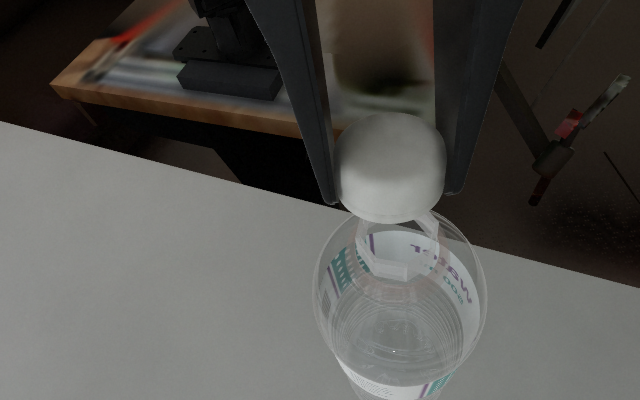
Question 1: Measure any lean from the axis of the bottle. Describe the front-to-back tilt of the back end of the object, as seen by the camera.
Leaning away from the camera

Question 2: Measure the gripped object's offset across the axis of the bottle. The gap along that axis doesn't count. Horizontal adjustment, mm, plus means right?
2.1 mm

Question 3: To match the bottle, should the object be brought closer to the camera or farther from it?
Closer

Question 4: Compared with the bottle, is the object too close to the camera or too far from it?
Too far

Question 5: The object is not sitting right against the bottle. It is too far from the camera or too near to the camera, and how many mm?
Too far from the camera, by 8.7 mm.
